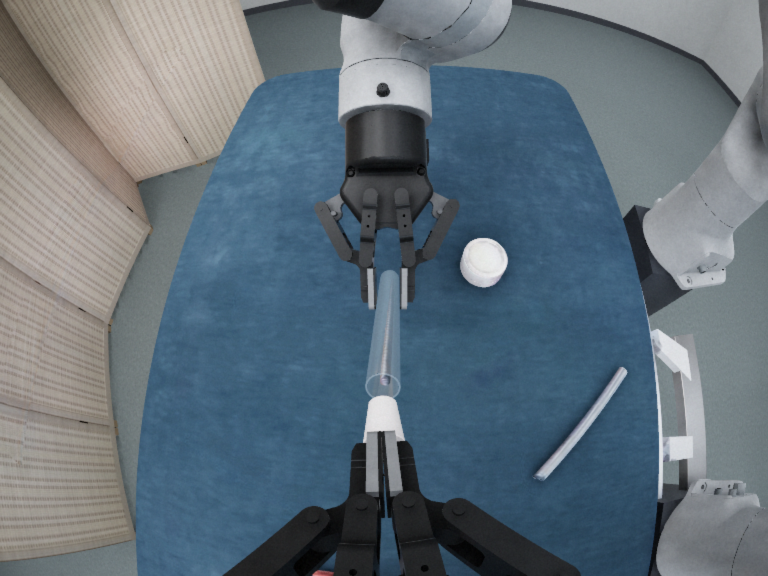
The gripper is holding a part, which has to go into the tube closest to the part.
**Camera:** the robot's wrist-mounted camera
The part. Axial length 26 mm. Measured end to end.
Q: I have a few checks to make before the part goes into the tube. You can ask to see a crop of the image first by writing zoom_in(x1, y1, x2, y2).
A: zoom_in(320, 340, 420, 440)
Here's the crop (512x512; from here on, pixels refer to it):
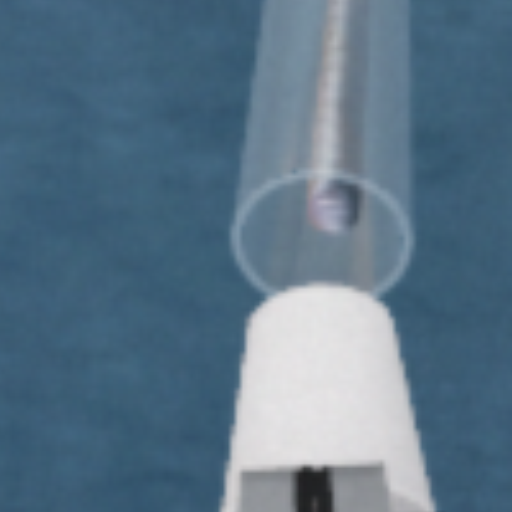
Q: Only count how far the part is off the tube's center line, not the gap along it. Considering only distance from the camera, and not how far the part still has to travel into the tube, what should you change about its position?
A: Move it farther from the camera
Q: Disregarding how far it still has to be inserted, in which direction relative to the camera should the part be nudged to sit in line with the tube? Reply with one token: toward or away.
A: away
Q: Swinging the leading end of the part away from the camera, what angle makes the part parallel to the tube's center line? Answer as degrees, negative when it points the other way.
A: 14
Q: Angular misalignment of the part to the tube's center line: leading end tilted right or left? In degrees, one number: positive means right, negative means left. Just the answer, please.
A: -4
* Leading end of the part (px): (320, 323)
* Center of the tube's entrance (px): (321, 244)
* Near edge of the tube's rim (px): (325, 179)
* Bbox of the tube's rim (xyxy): [242, 180, 400, 305]
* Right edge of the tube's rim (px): (402, 248)
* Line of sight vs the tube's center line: 38°
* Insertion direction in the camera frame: [0.03, -0.35, 0.94]
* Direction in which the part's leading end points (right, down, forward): [-0.03, -0.58, 0.82]
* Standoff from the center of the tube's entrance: 19 mm
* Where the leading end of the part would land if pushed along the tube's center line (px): (326, 217)
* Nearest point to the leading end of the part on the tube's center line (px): (315, 351)
